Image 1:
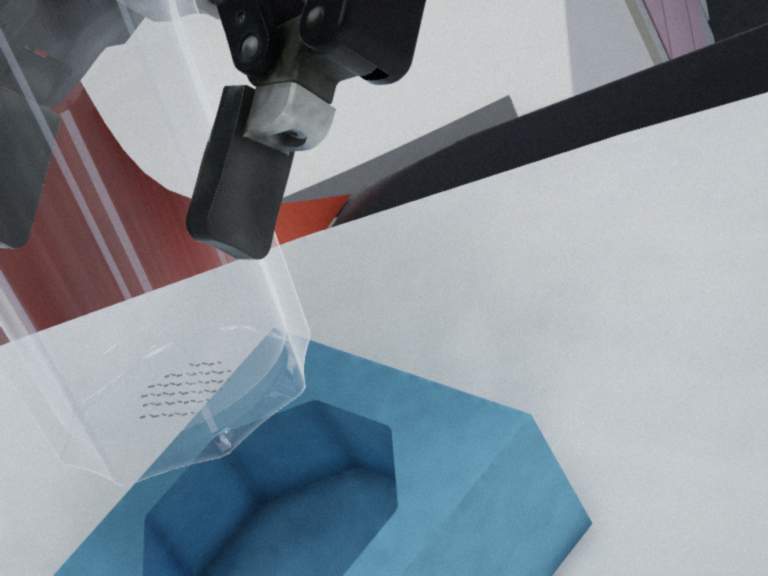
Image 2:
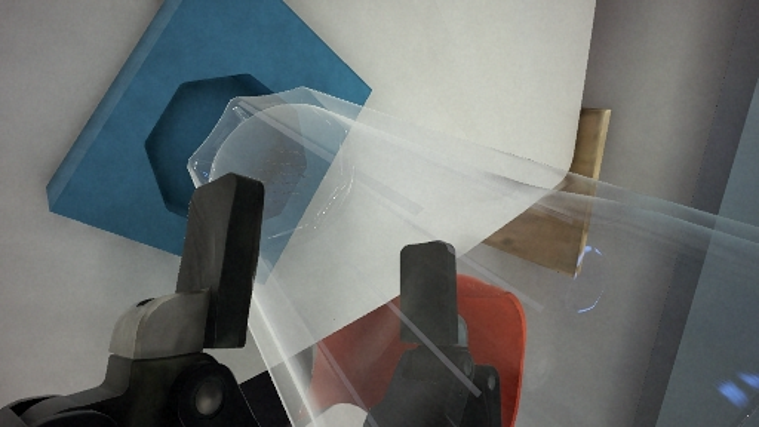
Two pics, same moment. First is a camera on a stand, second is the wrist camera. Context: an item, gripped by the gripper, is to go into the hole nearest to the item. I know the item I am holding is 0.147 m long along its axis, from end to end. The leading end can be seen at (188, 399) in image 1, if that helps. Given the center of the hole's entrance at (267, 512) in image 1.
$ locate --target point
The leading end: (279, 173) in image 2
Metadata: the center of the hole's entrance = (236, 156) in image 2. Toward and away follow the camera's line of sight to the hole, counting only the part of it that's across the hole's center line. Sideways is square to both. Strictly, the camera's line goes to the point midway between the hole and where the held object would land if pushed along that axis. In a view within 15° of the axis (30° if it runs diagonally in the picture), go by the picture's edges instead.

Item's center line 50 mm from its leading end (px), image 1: (108, 234)
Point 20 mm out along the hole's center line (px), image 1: (233, 463)
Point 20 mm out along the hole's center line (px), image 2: (253, 163)
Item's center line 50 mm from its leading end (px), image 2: (346, 232)
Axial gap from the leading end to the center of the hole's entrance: 45.2 mm
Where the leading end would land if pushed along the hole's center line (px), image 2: (236, 155)
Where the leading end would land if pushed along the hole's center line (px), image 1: (267, 513)

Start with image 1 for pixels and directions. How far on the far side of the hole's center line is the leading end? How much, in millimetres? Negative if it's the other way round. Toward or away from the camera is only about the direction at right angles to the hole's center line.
-0.4

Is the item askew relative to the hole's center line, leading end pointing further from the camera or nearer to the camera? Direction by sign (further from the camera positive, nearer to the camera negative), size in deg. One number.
-8

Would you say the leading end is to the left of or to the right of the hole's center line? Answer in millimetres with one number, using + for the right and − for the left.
-0.2

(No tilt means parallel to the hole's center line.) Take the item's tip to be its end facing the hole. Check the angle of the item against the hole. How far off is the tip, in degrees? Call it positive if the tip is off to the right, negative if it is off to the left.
-8°

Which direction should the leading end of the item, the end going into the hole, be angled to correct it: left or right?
right
